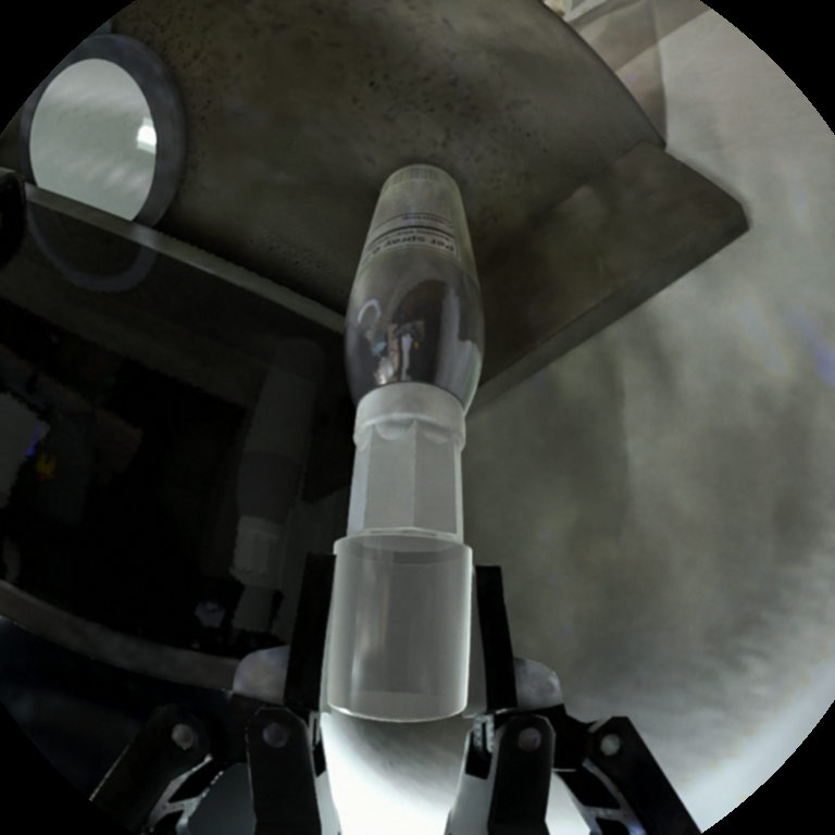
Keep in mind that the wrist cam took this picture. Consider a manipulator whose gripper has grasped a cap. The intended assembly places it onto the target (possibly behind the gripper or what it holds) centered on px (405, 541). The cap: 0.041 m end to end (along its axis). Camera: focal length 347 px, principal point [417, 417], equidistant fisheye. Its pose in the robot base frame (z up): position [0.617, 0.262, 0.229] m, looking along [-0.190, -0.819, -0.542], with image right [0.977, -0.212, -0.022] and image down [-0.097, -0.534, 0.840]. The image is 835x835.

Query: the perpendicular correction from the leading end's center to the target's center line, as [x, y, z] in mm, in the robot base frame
[1.3, 2.6, 0.0]
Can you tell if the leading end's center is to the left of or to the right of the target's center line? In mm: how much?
left, 0.6 mm
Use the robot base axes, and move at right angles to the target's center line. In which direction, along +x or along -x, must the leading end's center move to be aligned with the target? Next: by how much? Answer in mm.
+x, 1.3 mm
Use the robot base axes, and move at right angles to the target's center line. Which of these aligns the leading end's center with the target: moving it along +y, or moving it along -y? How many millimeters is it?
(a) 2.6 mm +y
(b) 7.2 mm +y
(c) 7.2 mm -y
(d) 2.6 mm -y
a
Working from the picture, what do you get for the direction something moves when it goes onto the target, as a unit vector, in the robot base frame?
[0.00, 0.00, -1.00]
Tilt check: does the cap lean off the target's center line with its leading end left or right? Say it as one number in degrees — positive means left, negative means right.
-0.6
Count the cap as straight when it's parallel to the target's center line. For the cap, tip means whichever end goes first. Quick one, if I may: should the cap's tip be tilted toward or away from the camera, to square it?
Toward
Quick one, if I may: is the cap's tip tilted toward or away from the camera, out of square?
Away
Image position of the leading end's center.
[402, 552]
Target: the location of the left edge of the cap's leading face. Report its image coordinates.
[335, 547]
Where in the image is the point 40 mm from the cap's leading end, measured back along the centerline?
[396, 702]
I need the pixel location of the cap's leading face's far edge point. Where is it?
[402, 564]
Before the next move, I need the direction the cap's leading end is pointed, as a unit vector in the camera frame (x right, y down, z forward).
[0.03, -0.82, 0.58]
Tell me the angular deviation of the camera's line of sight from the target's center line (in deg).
77.7 degrees
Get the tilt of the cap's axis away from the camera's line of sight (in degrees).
77.2 degrees
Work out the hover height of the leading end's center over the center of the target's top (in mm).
2.3 mm
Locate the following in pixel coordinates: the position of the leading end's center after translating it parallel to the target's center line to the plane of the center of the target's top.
[403, 543]
